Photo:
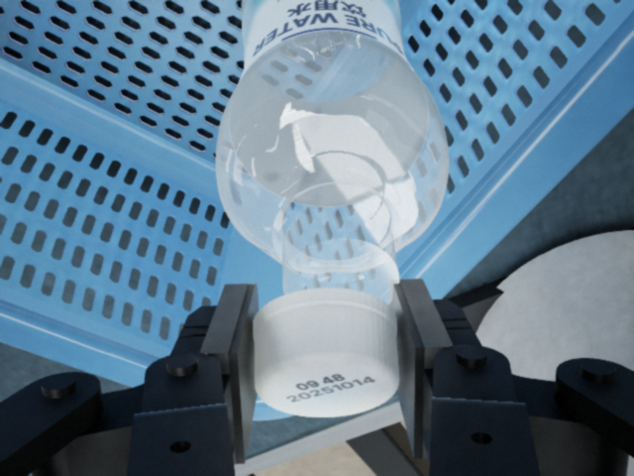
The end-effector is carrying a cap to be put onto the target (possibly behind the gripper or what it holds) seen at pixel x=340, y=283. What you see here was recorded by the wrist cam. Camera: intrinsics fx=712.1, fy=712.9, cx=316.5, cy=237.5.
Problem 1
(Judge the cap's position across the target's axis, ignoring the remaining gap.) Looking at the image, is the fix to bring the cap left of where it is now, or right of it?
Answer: The fix is to bring it right.
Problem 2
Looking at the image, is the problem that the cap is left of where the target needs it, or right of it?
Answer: It's left of it.
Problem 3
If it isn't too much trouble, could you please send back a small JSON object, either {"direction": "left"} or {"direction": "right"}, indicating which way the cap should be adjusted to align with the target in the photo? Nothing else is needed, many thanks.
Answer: {"direction": "right"}
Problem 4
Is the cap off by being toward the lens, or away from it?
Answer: Away from the lens, 6.4 mm.
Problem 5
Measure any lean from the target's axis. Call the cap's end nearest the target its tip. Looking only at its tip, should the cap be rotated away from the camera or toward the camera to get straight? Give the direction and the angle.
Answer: Away from the camera, 15°
